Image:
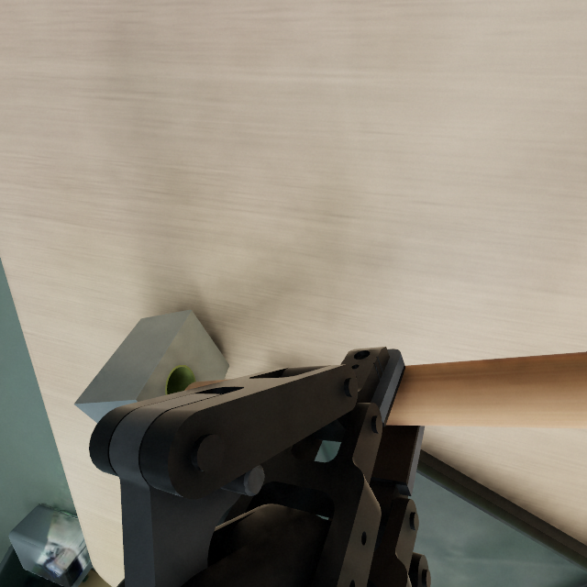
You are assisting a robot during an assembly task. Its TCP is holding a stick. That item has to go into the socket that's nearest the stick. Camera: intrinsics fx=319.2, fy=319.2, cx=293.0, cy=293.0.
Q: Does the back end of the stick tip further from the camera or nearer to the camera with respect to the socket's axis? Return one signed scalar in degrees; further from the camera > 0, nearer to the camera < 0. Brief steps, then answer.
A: Leading end at x=195, y=401
50 mm back along its center line: x=257, y=399
If it were straight, that would be at x=267, y=396
The difference has a component of 8.6 px nearer to the camera
At about 0.83 px/mm, that's 8.6 / 0.83 = 10.4 mm
Its back end leans asin(10.4 / 50) = 12° that way, so its leading end points further from the camera
Answer: -12
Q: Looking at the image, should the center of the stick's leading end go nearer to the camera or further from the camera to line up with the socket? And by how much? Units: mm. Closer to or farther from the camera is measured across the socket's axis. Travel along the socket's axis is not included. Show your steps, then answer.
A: Leading end at x=195, y=401, socket at x=181, y=387
Gap along the axis ≈ 6.3 mm
Pushed straight in, it lands at x=187, y=401
Its miss has a component of 6.1 px further from the camera
Scale that way ≈ 1.08 px/mm
Offset = 6.1 / 1.08 = 5.6 mm
Answer: nearer, 5.6 mm
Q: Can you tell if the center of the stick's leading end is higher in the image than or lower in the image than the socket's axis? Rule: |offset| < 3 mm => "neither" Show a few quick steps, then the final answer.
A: Leading end at x=195, y=401, socket at x=181, y=387
Gap along the axis ≈ 6.3 mm
Pushed straight in, it lands at x=187, y=401
Its miss has a component of 14.3 px toward the bottom of the picture
Scale that way ≈ 1.67 px/mm
Offset = 14.3 / 1.67 = 8.6 mm
Answer: lower
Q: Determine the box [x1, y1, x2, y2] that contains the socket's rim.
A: [167, 366, 194, 409]
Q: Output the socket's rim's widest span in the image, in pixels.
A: 42 px
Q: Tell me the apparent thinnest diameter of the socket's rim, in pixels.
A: 28 px
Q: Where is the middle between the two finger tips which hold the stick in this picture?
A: x=385, y=395
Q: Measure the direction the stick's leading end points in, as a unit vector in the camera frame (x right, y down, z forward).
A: [-0.83, 0.20, 0.52]
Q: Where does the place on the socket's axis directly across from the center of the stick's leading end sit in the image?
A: x=190, y=387
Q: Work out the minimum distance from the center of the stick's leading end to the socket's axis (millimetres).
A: 10.2 mm
